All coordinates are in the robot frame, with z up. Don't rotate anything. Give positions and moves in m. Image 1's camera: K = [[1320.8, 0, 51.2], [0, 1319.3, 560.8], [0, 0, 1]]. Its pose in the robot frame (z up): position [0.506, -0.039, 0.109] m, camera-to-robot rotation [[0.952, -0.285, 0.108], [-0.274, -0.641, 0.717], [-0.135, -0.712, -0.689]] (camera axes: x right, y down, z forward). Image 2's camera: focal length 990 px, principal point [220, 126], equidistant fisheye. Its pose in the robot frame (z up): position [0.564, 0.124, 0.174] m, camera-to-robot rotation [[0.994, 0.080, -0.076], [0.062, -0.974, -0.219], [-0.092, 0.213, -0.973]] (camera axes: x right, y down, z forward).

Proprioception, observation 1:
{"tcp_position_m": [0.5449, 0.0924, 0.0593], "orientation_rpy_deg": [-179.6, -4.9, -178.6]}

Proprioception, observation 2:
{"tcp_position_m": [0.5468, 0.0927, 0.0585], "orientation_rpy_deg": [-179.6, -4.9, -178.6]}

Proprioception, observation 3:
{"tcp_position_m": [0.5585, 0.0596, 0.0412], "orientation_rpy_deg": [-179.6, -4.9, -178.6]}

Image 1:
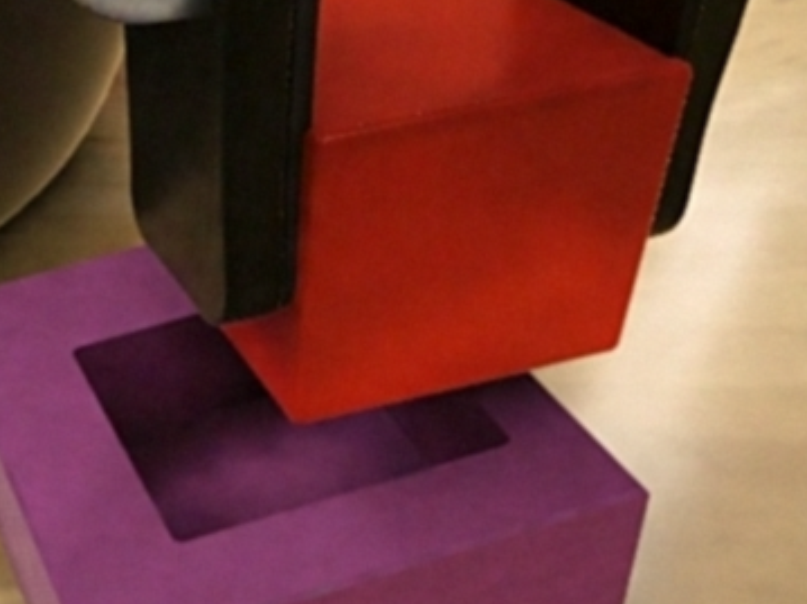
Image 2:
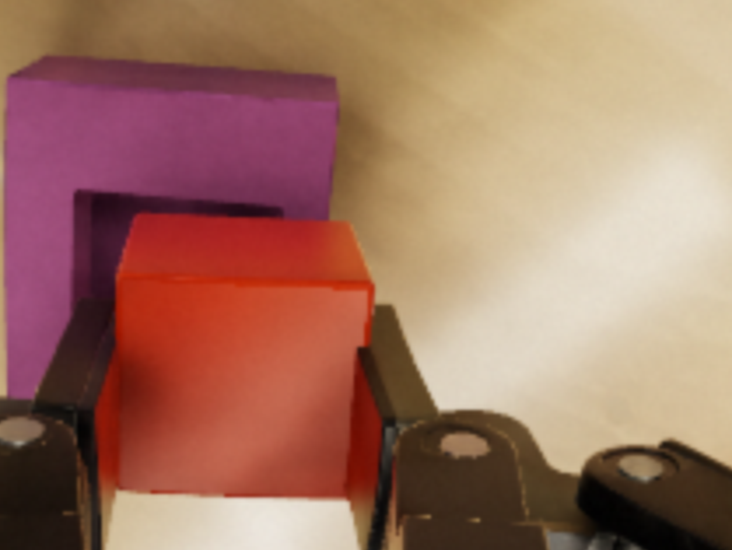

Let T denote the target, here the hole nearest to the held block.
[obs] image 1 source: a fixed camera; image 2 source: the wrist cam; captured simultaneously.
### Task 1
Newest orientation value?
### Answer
[-179.6, -4.9, -178.6]
